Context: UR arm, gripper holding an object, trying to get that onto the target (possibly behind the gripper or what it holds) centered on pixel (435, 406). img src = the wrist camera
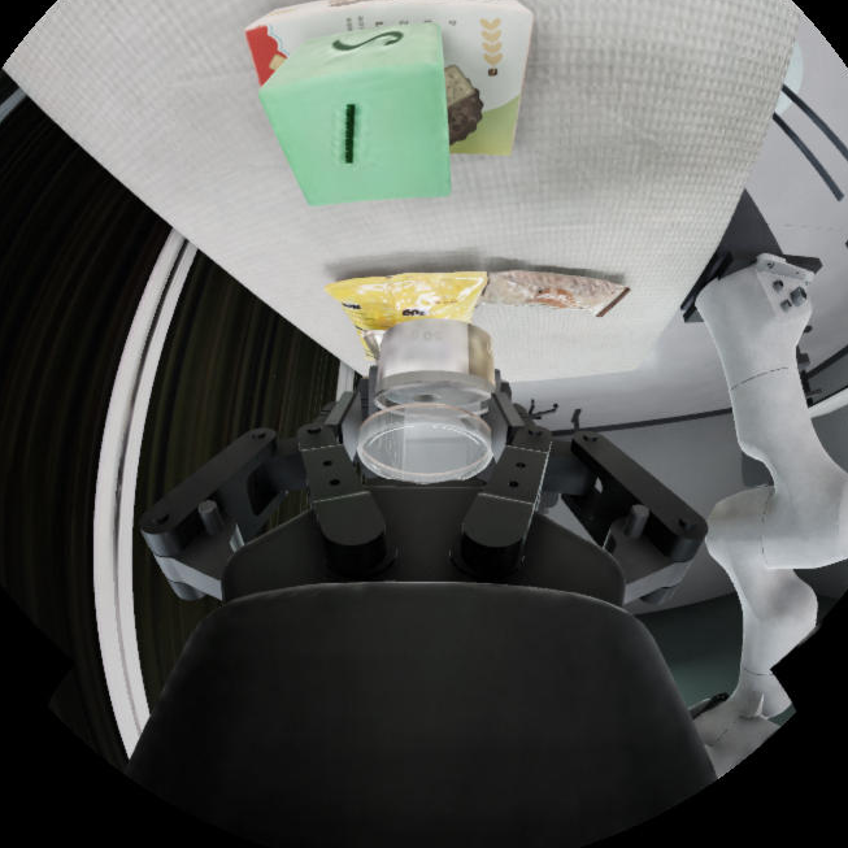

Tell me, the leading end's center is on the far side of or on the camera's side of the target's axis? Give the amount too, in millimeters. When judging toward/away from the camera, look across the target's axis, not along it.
Hard to tell from this view: probably between 8.0 mm to the camera's side and 3.0 mm to the far side. I'd look again from closer, or from another side.
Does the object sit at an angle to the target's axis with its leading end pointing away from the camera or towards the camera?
Away
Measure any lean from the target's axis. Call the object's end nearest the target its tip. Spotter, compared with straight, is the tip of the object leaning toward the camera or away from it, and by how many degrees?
Away from the camera, 23°
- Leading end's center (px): (425, 443)
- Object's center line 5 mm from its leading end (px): (425, 453)
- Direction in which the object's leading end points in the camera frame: [0.02, -0.70, 0.71]
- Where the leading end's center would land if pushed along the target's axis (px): (426, 406)
